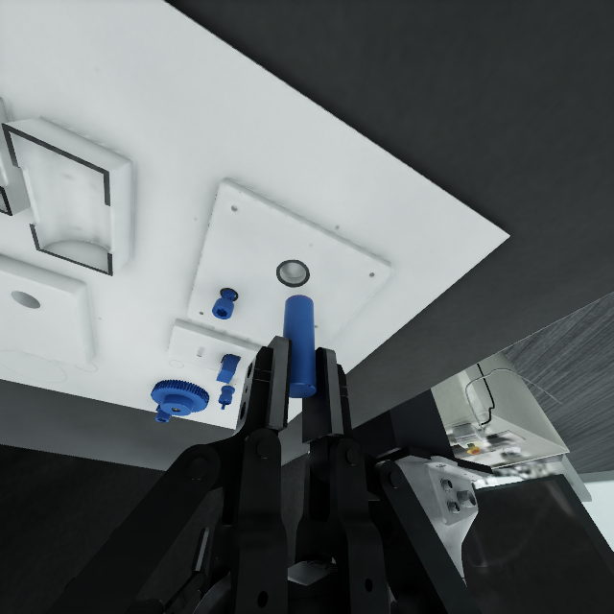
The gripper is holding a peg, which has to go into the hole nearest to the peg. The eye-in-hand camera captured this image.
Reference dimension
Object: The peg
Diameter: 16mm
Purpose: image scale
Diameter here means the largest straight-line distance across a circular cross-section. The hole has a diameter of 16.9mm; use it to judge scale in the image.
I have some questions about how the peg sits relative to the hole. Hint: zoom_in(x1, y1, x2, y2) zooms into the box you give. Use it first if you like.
zoom_in(220, 230, 410, 420)
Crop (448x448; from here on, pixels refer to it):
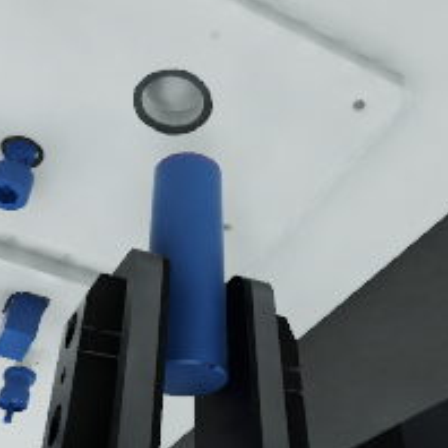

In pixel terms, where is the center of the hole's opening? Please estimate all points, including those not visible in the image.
(172, 103)

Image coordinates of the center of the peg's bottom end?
(187, 174)

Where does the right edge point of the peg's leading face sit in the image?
(221, 176)

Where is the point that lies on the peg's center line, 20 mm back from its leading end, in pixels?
(186, 244)

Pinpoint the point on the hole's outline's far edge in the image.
(170, 127)

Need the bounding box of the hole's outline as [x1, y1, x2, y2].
[141, 76, 203, 127]

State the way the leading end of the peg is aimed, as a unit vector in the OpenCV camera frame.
[0.00, -0.76, 0.65]

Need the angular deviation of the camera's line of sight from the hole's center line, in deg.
36

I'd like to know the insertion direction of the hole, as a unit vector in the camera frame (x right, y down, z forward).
[0.03, -0.69, 0.73]

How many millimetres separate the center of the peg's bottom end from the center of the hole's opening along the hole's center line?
30 mm

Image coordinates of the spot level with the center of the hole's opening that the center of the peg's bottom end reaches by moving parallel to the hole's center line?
(194, 99)

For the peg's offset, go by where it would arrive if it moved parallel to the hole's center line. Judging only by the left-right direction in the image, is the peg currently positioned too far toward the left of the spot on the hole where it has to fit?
No

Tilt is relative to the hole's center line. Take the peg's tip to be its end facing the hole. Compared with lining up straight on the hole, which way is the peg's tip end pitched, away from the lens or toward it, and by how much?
Toward the lens, 5°

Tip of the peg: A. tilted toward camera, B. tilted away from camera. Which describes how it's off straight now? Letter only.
A

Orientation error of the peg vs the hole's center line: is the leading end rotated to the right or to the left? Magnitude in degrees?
3° left

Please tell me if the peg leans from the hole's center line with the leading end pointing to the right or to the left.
Left

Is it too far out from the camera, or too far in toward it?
Too far in toward the camera, 2 mm.

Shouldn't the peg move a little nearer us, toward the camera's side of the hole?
No
